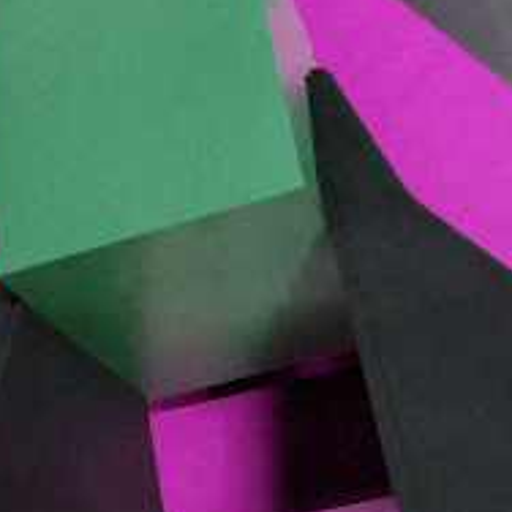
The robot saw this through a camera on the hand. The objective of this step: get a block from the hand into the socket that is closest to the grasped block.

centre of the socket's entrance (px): (247, 232)
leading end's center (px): (233, 215)
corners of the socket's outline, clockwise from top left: (126, 127), (325, 67), (391, 357), (162, 412)
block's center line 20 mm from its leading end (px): (176, 128)
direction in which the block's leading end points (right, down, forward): [0.32, 0.40, 0.86]
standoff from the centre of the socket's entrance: 0.0080 m
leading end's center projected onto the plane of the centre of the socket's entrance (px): (252, 243)
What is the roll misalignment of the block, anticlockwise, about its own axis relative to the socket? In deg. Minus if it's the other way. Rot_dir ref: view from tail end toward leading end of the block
1
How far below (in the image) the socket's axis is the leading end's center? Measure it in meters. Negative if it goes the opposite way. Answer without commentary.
0.0016
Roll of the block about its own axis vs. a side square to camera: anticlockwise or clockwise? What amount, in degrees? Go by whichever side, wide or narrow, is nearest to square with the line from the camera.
clockwise, 20°
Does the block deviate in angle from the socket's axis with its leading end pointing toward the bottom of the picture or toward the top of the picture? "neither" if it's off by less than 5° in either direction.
neither
